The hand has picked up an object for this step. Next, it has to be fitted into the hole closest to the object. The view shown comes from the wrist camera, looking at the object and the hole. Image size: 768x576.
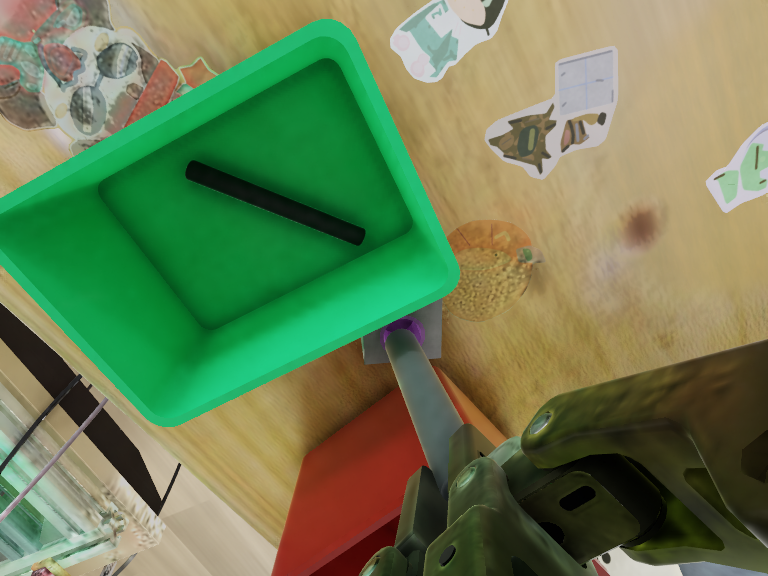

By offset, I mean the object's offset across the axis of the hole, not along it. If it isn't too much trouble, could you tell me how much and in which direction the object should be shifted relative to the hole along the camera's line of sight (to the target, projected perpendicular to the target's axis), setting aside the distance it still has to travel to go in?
1.6 mm away from the camera
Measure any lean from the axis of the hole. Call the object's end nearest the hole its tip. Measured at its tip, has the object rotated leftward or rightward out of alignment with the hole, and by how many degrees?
Leftward, 3.7°
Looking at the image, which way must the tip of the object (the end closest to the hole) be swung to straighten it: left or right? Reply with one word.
right
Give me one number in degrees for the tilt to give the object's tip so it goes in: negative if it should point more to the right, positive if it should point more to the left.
-3.7°
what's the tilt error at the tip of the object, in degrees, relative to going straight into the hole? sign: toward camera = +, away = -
-5.9°
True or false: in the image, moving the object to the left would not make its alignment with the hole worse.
False
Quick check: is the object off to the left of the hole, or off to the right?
It's off to the left.
